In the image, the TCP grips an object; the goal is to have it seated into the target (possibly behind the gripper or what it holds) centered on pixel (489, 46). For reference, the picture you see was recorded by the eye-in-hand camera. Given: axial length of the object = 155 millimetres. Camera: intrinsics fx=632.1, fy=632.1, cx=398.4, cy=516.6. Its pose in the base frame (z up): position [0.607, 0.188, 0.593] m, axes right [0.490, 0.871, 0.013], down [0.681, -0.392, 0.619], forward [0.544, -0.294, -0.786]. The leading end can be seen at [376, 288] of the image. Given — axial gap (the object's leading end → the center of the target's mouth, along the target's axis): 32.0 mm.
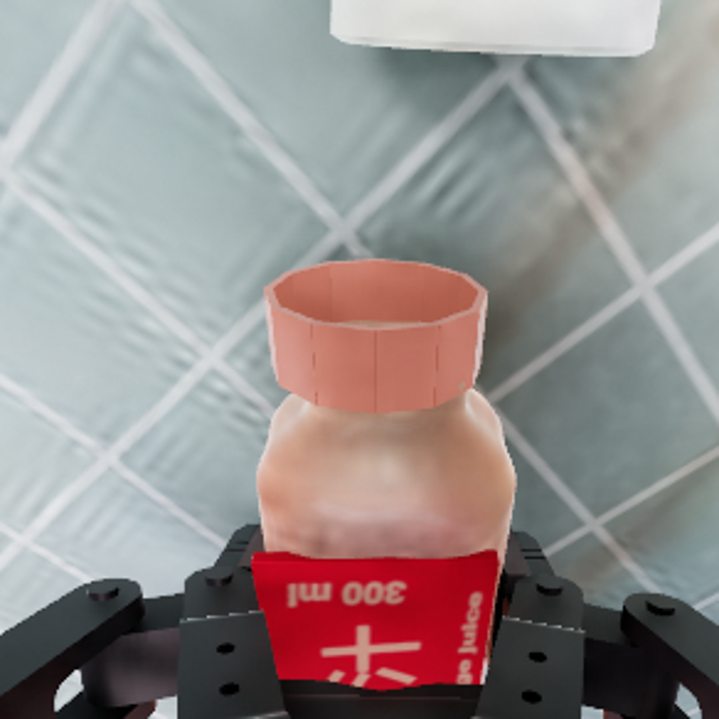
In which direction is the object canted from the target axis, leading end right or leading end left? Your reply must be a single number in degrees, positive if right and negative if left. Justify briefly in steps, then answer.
Leading end at [376, 288]
50 mm back along its center line: [375, 529]
If it were straight, that would be at [375, 527]
The difference has a component of 0.9 px right
At about 4.74 px/mm, that's 0.9 / 4.74 = 0.2 mm
Its rear end leans asin(0.2 / 50) = 0° that way
Final answer: 0
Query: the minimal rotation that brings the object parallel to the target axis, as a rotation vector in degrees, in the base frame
[0, 1, 0]
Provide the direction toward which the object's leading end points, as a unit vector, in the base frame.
[-0.86, 0.51, -0.01]
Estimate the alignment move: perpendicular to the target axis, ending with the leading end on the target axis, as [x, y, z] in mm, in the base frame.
[7.7, 12.8, -1.9]
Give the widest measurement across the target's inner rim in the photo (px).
283 px
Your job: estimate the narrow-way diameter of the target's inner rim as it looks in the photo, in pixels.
9 px
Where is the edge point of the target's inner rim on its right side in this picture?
[630, 51]
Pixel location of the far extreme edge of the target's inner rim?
[481, 42]
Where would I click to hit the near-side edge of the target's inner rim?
[500, 51]
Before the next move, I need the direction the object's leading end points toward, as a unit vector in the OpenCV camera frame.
[0.02, -0.79, -0.61]
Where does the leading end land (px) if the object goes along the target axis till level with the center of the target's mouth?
[377, 42]
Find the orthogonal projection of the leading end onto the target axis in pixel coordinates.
[466, 287]
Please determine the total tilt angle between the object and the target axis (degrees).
1°
